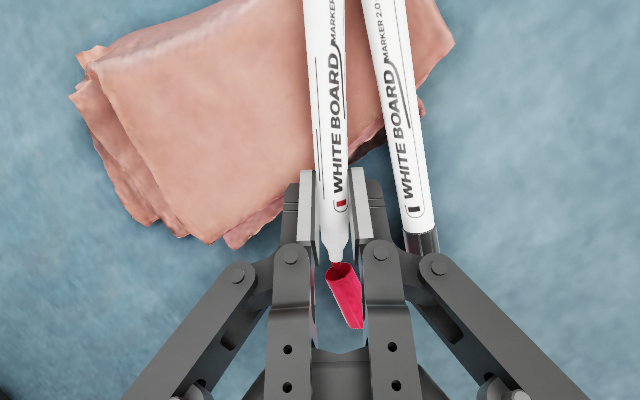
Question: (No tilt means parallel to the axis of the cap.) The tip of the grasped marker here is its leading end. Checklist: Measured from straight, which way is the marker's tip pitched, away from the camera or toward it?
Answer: The tip is pitched 5.7° away from the camera.

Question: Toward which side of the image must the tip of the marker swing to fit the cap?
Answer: Right
